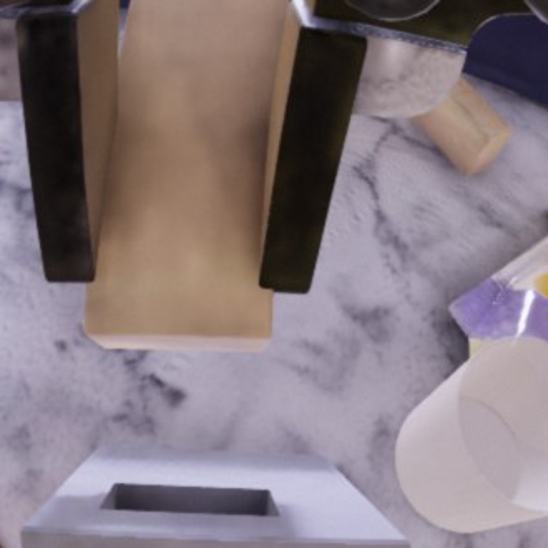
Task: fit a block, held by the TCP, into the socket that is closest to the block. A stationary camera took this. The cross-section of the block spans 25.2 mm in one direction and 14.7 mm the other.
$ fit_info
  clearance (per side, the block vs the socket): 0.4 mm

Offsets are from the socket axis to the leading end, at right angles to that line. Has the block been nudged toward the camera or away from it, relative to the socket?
Toward it

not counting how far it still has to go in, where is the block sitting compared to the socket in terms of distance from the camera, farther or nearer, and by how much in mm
nearer, 2.1 mm

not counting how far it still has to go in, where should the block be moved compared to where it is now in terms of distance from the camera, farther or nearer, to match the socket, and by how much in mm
farther, 2.1 mm

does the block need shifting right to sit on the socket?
yes

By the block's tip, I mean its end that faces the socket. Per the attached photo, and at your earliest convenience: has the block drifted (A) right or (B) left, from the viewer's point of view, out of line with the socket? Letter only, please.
B

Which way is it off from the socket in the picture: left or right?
Left

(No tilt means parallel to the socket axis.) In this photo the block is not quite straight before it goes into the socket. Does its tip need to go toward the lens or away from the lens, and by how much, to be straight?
Away from the lens, 9°
